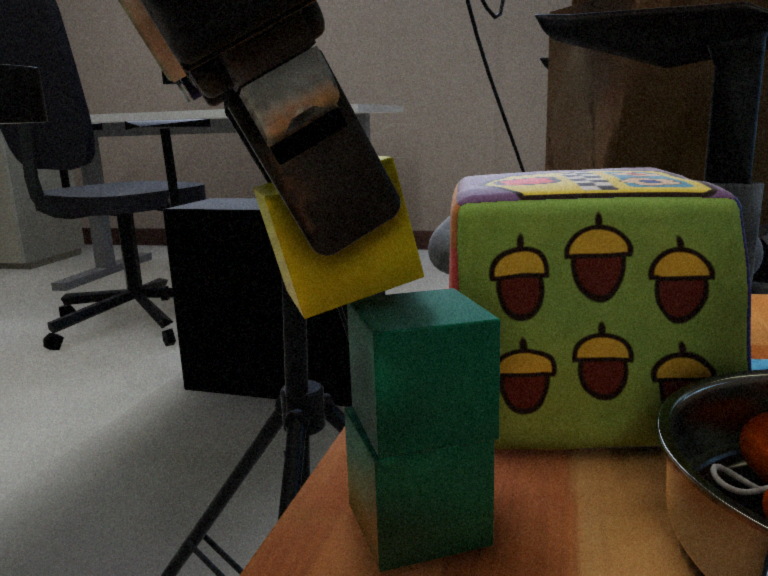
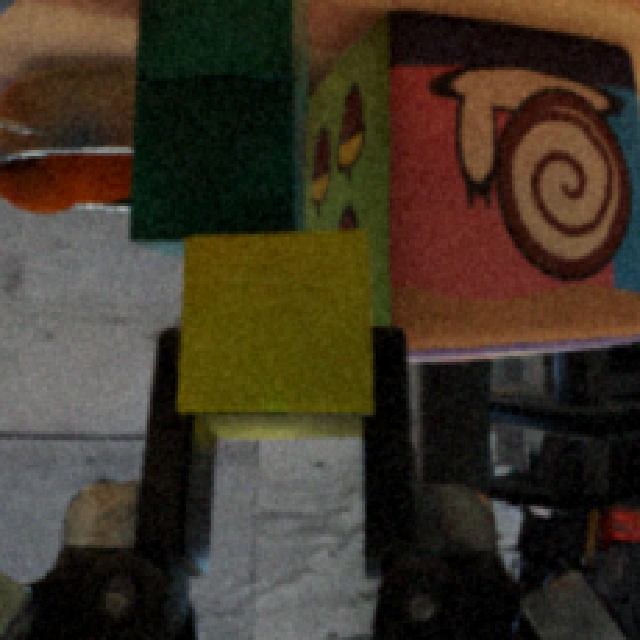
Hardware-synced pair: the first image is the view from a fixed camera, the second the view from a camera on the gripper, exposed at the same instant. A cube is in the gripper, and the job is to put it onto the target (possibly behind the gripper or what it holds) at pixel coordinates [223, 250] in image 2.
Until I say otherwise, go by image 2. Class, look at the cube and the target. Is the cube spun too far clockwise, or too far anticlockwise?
anticlockwise
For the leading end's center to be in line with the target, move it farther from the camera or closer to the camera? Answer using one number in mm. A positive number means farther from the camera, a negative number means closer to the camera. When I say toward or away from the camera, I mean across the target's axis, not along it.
+14.8
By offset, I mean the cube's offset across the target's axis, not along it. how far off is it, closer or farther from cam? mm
closer, 14.8 mm
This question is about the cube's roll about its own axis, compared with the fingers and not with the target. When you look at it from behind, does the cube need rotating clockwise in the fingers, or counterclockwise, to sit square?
clockwise
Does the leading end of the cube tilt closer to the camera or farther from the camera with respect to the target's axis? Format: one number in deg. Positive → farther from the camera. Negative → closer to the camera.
+13
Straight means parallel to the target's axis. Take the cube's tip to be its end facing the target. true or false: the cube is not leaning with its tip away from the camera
false
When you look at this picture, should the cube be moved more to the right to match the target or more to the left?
left
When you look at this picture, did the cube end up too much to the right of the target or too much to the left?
right
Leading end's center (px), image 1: [351, 284]
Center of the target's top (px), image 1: [418, 307]
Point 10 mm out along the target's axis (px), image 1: [417, 266]
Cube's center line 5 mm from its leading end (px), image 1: [345, 265]
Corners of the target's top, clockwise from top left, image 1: [345, 297], [454, 286], [502, 318], [373, 333]
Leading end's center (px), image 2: [285, 263]
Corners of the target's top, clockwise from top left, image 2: [127, 240], [295, 240], [305, 257], [164, 257]
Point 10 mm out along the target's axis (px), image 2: [222, 302]
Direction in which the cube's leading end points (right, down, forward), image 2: [0.00, -0.88, 0.48]
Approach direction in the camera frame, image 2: [0.00, -0.97, 0.26]
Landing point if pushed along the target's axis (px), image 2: [285, 241]
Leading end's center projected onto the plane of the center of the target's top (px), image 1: [352, 299]
